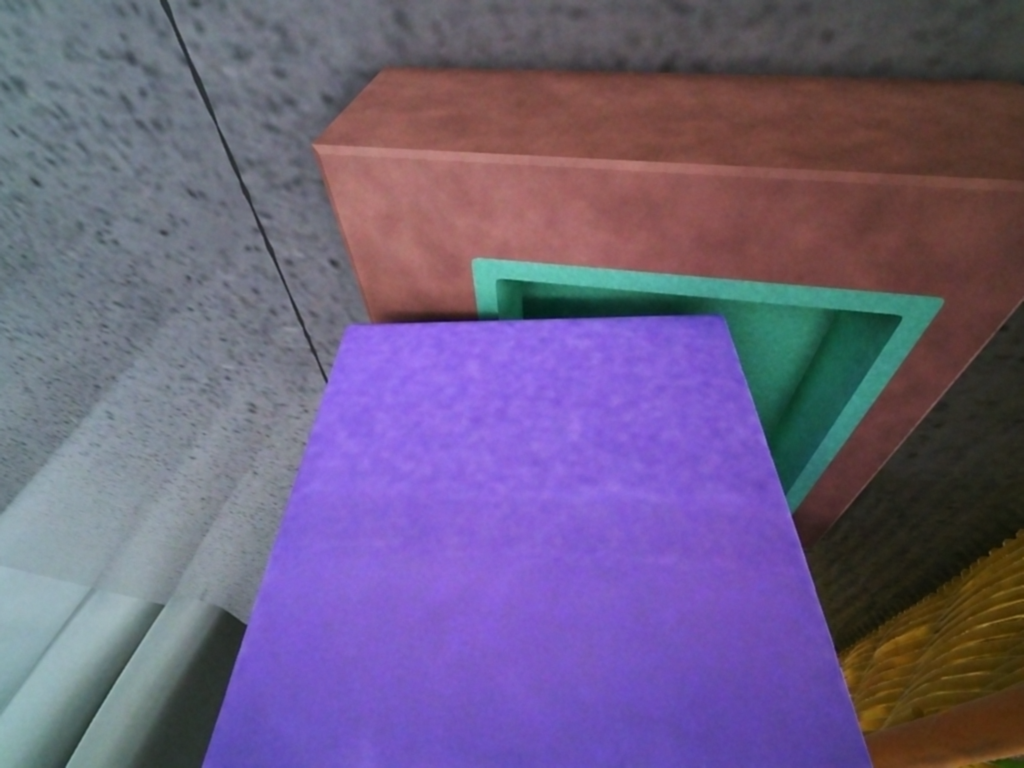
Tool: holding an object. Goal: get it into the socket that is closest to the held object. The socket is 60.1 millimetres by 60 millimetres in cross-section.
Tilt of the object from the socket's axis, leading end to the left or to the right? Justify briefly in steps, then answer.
Leading end at [536, 428]
50 mm back along its center line: [537, 724]
If it were straight, that would be at [471, 715]
The difference has a component of 66.0 px to the right
At about 7.28 px/mm, that's 66.0 / 7.28 = 9.1 mm
Its tail end leans asin(9.1 / 50) = 10° that way, so its leading end points to the left
=> left
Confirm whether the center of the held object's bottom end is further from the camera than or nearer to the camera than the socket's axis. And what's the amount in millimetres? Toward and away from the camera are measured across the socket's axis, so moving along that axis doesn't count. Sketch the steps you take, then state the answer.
Leading end at [536, 428], socket at [657, 416]
Gap along the axis ≈ 5.3 mm
Pushed straight in, it lands at [540, 407]
Its miss has a component of 7.9 px further from the camera
Scale that way ≈ 3.14 px/mm
Offset = 7.9 / 3.14 = 2.5 mm
=> 2.5 mm further
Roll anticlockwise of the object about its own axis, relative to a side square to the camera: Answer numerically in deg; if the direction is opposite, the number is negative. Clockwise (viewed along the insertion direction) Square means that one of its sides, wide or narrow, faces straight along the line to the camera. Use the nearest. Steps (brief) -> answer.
Across its leading end, its midline runs from [388, 431] to [689, 425]
Square to the camera, that would run from [387, 428] to [688, 428]
So it's rolled about 2° anticlockwise
=> 2
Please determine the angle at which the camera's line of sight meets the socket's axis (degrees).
51
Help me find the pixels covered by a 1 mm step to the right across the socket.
5.3
